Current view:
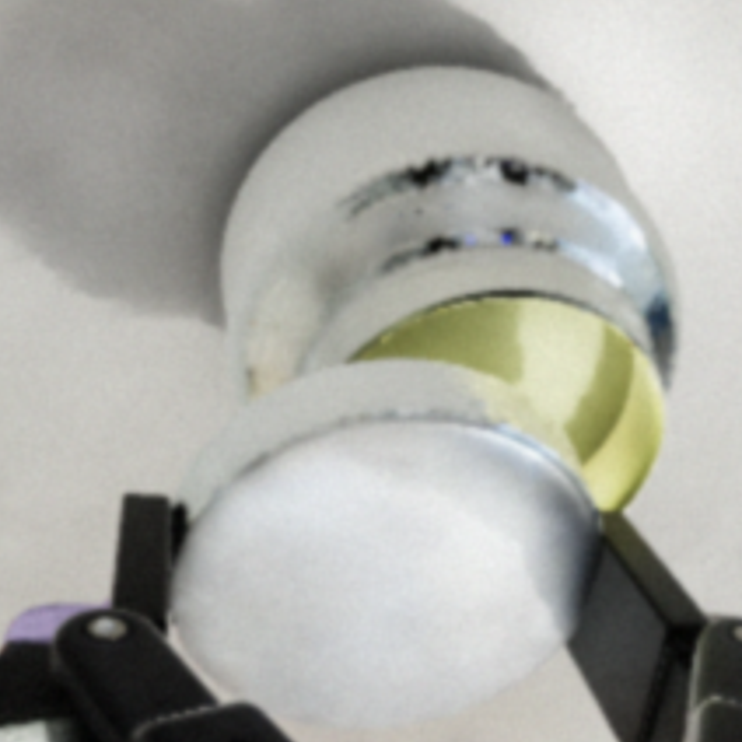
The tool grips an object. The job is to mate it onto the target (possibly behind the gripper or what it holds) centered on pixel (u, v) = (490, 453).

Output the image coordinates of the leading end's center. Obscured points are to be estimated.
(379, 535)
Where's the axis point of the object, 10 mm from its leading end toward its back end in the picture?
(388, 582)
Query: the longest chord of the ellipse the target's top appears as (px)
370 px
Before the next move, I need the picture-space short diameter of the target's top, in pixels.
283 px
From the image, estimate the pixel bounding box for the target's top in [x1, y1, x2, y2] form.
[305, 296, 666, 584]
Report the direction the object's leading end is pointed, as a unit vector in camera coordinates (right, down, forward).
[0.02, -0.61, 0.79]
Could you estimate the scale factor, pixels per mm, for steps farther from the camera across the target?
4.9
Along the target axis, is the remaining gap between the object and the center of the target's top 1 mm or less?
no
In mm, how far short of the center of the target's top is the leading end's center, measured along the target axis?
9.3 mm
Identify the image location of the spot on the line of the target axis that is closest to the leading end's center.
(502, 493)
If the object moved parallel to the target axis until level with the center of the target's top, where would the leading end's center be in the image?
(373, 494)
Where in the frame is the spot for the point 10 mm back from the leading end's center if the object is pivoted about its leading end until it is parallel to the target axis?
(386, 583)
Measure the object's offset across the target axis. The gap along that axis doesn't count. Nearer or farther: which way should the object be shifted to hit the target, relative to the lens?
Nearer
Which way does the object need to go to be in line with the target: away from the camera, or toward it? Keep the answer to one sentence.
It needs to go toward the camera.
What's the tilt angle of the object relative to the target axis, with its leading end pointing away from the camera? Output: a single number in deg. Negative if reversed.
1
